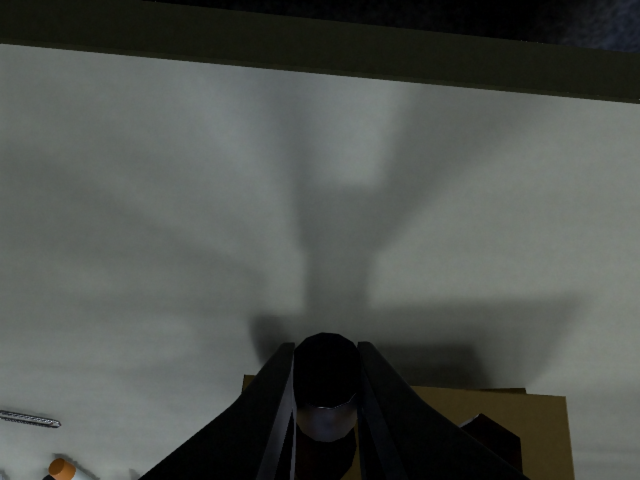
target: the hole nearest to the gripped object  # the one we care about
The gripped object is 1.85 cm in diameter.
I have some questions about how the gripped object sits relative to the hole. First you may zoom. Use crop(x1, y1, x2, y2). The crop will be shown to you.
crop(200, 260, 420, 480)
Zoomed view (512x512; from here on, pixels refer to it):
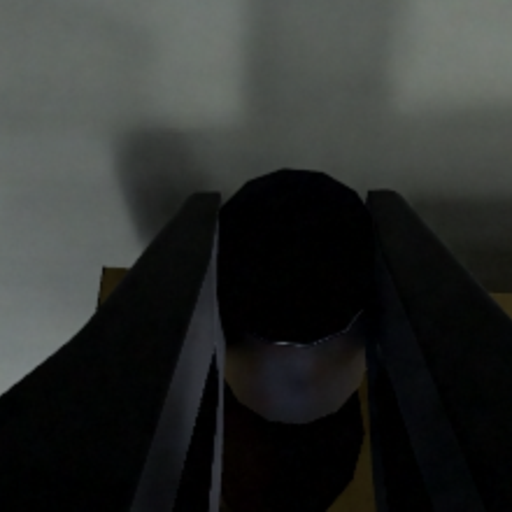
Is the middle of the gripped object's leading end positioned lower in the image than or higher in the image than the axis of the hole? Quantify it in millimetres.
9.0 mm higher
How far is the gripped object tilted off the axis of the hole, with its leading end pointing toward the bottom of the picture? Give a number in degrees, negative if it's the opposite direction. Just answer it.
+2
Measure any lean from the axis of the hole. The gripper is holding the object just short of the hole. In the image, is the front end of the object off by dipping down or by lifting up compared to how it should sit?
down
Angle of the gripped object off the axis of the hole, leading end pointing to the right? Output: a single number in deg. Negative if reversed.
-6
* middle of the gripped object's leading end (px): [293, 343]
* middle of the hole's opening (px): [268, 425]
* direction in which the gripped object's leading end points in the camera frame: [0.01, 0.47, 0.88]
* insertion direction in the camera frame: [0.12, 0.43, 0.89]
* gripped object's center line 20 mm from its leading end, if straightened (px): [272, 315]
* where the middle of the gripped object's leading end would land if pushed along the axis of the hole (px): [295, 346]
